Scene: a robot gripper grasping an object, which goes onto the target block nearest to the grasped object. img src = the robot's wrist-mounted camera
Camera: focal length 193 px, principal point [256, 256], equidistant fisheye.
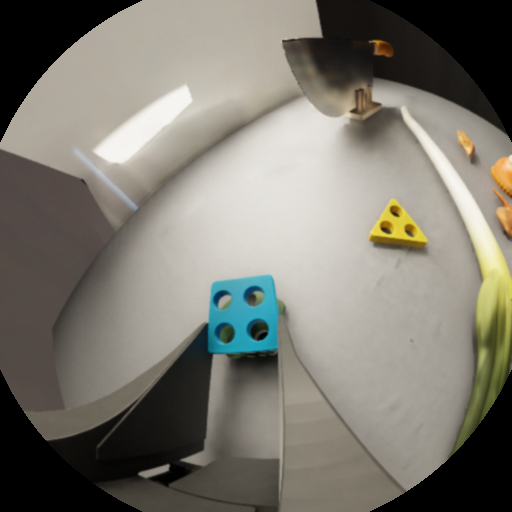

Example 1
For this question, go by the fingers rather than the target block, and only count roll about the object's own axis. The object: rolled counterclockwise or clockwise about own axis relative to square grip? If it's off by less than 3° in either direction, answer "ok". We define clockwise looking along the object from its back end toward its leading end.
ok
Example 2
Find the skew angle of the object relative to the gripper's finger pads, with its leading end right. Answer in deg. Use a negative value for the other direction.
0
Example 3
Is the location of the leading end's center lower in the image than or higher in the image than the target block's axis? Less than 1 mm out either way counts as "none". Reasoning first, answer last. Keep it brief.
Leading end at [244, 316], target block at [248, 322]
Gap along the axis ≈ 11.1 mm
Pushed straight on, it lands at [250, 319]
Its miss has a component of 2.5 px up in the image
Scale that way ≈ 1.47 px/mm
Offset = 2.5 / 1.47 = 1.7 mm
Answer: higher
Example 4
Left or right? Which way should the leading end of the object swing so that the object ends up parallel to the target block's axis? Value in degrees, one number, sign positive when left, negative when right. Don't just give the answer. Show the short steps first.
Leading end at [244, 316]
10 mm back along its center line: [240, 312]
If it were straight, that would be at [238, 312]
The difference has a component of 1.2 px right
At about 1.68 px/mm, that's 1.2 / 1.68 = 0.7 mm
Its back end leans asin(0.7 / 10) = 4° that way, so its leading end points left
Answer: -4
